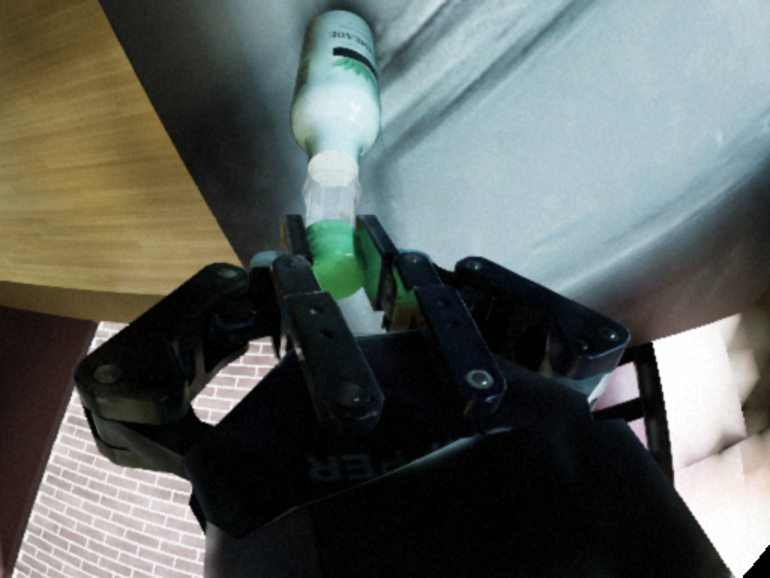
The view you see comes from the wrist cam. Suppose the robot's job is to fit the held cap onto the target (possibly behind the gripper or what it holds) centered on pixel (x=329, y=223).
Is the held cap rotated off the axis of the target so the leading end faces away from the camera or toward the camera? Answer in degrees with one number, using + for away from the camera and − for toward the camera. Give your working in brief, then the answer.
Leading end at [327, 244]
10 mm back along its center line: [331, 261]
If it were straight, that would be at [325, 265]
The difference has a component of 3.6 px toward the camera
At about 1.47 px/mm, that's 3.6 / 1.47 = 2.4 mm
Its back end leans asin(2.4 / 10) = 14° that way, so its leading end points away from the camera
=> 14
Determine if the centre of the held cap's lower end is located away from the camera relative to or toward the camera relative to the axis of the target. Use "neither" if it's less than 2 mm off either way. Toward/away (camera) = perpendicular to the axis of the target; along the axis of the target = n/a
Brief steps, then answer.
Leading end at [327, 244], target at [329, 223]
Gap along the axis ≈ 11.0 mm
Pushed straight on, it lands at [328, 222]
Its miss has a component of 0.5 px toward the camera
Scale that way ≈ 1.54 px/mm
Offset = 0.5 / 1.54 = 0.3 mm
=> neither
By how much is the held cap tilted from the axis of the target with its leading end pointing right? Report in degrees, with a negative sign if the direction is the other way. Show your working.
Leading end at [327, 244]
10 mm back along its center line: [331, 261]
If it were straight, that would be at [325, 265]
The difference has a component of 5.5 px right
At about 2.67 px/mm, that's 5.5 / 2.67 = 2.1 mm
Its back end leans asin(2.1 / 10) = 12° that way, so its leading end points left
=> -12
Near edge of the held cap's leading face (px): [327, 218]
